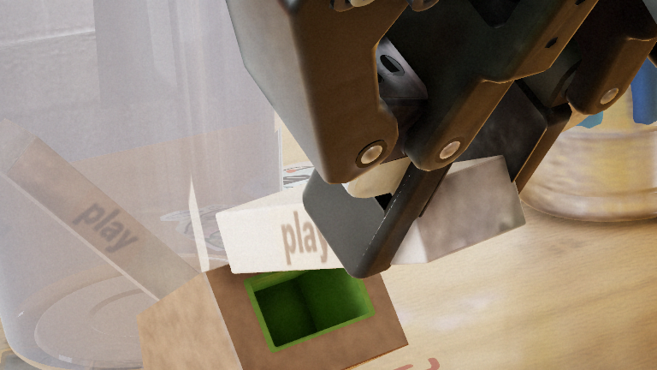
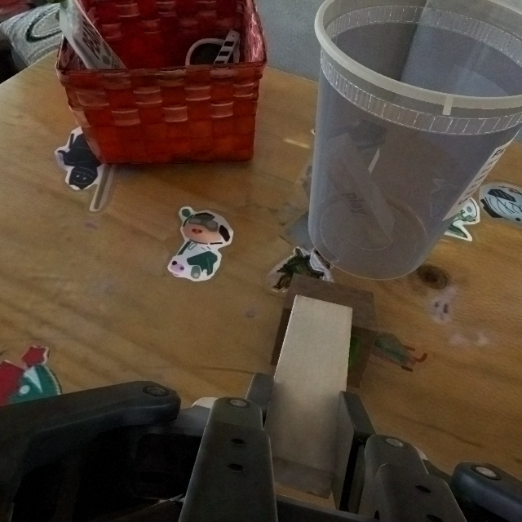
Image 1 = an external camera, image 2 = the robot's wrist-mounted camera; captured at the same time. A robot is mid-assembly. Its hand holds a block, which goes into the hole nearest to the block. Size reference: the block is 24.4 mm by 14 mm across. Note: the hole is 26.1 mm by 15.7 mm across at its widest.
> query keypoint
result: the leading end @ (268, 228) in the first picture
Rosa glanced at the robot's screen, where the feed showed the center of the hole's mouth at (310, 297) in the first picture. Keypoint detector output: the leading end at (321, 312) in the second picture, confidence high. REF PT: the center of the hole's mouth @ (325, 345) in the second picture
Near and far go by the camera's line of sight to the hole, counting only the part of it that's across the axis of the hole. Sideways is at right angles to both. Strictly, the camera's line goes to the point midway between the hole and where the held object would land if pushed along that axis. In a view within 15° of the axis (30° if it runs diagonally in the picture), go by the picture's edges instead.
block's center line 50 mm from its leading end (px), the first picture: (391, 215)
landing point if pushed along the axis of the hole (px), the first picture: (260, 233)
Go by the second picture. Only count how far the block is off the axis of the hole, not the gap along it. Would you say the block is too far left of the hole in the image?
Yes
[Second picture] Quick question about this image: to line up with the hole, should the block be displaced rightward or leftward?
It should be displaced rightward.
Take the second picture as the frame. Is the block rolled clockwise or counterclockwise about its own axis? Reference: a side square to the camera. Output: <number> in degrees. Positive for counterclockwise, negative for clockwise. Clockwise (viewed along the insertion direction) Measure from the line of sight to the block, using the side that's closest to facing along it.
-3
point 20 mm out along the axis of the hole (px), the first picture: (350, 276)
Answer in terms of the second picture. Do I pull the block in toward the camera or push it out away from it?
Push it out away from the camera, 18.2 mm.
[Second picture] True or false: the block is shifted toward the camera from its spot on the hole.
True
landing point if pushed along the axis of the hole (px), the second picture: (321, 308)
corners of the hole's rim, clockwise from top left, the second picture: (301, 323), (358, 338), (349, 367), (293, 352)
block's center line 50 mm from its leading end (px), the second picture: (304, 405)
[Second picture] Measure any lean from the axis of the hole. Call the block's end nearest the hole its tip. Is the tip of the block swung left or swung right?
It's swung right.
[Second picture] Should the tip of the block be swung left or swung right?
It should be swung left.
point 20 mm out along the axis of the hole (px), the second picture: (323, 370)
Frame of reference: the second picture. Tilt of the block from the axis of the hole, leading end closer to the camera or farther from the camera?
closer
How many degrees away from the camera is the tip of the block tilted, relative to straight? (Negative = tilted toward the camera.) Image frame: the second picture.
-13°
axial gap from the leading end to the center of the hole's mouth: 4.6 mm
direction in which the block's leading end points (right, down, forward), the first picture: [-0.52, 0.07, 0.85]
